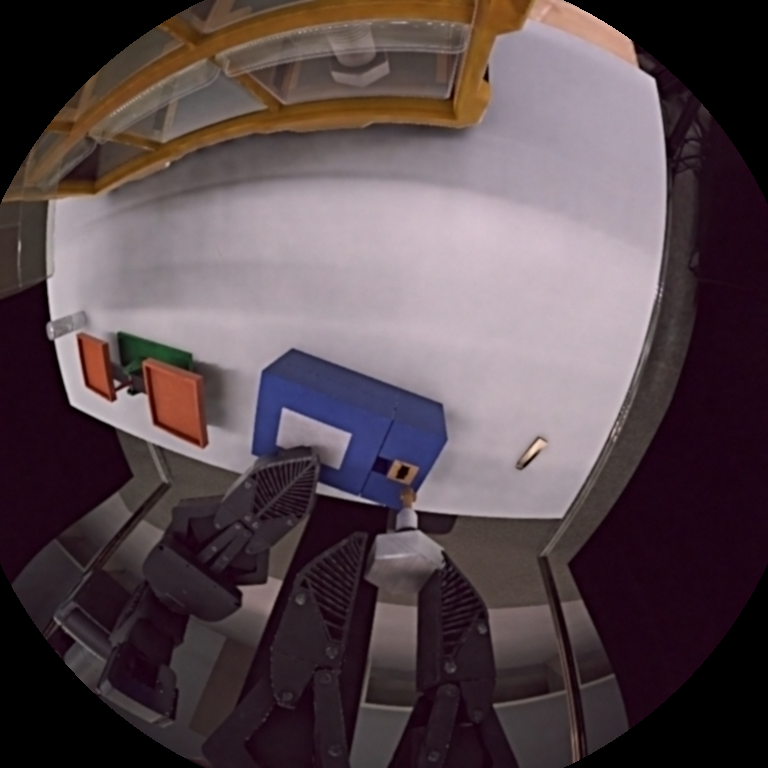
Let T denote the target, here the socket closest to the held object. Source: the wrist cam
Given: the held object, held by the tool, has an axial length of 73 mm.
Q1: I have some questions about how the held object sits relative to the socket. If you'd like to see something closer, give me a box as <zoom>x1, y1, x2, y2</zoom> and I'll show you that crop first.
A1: <zoom>360, 440, 460, 540</zoom>
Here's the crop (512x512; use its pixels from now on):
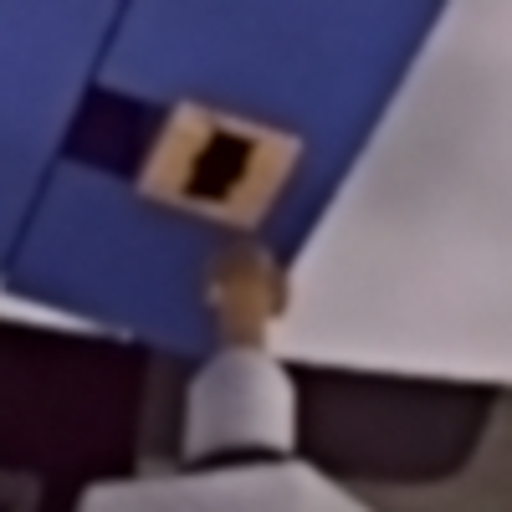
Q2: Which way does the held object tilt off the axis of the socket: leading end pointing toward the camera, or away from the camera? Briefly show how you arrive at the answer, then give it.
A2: If it were straight, the held object would be seen about 44° from end-on
It's seen about 39° from end-on
Its back end leans 44 - 39 = 5° toward the camera, so its leading end points away from the camera
Final answer: away
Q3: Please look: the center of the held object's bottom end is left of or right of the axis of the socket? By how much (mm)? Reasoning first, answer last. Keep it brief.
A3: Leading end at x=247, y=246, socket at x=218, y=169
Gap along the axis ≈ 11.4 mm
Pushed straight in, it lands at x=250, y=190
Its miss has a component of 33.5 px right
Scale that way ≈ 7.23 px/mm
Offset = 33.5 / 7.23 = 4.6 mm
Final answer: right, 4.6 mm
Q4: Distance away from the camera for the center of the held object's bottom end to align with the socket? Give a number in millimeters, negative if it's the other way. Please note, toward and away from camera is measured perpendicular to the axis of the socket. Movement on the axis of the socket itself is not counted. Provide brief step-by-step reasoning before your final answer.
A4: Leading end at x=247, y=246, socket at x=218, y=169
Gap along the axis ≈ 11.4 mm
Pushed straight in, it lands at x=250, y=190
Its miss has a component of 18.9 px away from the camera
Scale that way ≈ 5.37 px/mm
Offset = 18.9 / 5.37 = 3.5 mm
Final answer: -3.5
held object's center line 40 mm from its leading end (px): x=238, y=463
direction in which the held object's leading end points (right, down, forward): [0.09, -0.32, 0.94]
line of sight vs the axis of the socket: 41°
